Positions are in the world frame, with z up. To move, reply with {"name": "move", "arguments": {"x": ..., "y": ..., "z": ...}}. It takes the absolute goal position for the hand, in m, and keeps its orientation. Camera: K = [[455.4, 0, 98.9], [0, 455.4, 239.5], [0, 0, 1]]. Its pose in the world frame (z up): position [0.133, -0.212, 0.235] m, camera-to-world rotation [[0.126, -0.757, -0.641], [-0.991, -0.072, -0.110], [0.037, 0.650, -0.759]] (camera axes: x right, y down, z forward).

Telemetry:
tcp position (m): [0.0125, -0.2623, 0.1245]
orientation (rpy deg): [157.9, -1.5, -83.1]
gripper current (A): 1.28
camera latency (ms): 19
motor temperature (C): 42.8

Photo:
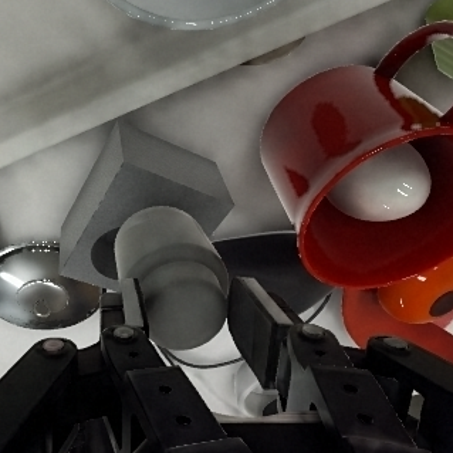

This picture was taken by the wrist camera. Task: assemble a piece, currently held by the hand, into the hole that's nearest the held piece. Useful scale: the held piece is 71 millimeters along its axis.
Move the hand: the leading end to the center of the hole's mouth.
{"name": "move", "arguments": {"x": -0.0136, "y": -0.2545, "z": 0.1037}}
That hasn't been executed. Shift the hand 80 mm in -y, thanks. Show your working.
Now at [0.0125, -0.2623, 0.1245]
Move by [0.0000, -0.0800, 0.0000]
x: 0.0125 + 0.0000 = 0.0125
y: -0.2623 - 0.0800 = -0.3423
z: 0.1245 + 0.0000 = 0.1245
Answer: {"name": "move", "arguments": {"x": 0.0125, "y": -0.3423, "z": 0.1245}}
